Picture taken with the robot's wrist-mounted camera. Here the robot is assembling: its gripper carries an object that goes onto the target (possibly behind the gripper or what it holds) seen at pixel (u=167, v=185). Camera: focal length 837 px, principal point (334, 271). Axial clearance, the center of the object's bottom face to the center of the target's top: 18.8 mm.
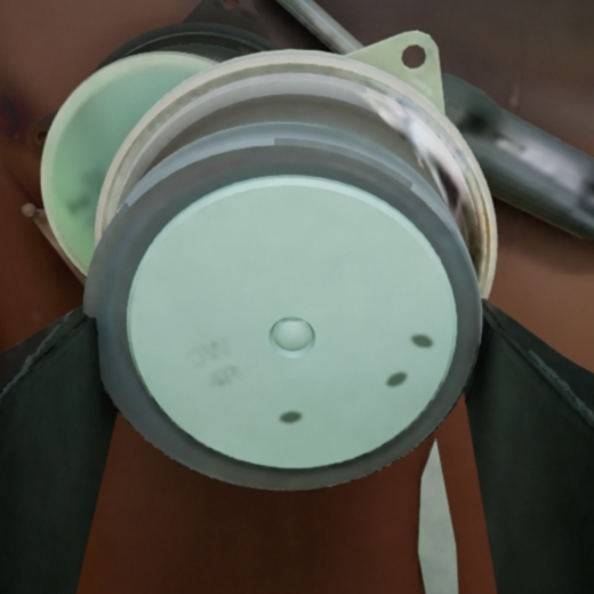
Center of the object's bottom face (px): (297, 247)
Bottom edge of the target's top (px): (172, 311)
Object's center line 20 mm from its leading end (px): (294, 292)
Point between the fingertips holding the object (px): (294, 287)
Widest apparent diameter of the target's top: 262 px
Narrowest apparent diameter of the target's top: 249 px
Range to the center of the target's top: 18.4 cm
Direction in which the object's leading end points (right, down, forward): [-0.01, -0.42, 0.91]
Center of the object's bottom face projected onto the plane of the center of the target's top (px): (301, 233)
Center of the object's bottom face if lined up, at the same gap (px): (148, 195)
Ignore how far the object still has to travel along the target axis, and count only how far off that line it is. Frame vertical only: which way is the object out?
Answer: Toward the bottom
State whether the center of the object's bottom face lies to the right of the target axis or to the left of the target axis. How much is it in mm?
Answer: Right, 28.5 mm
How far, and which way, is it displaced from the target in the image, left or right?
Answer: 28.5 mm right
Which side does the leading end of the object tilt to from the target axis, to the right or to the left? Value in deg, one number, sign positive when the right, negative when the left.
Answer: 0
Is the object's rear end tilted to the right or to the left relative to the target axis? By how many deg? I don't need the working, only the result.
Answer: 0°
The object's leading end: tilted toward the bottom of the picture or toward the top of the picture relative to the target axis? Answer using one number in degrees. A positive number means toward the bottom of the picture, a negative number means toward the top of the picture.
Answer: -13
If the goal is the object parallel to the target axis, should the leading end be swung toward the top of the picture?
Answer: No
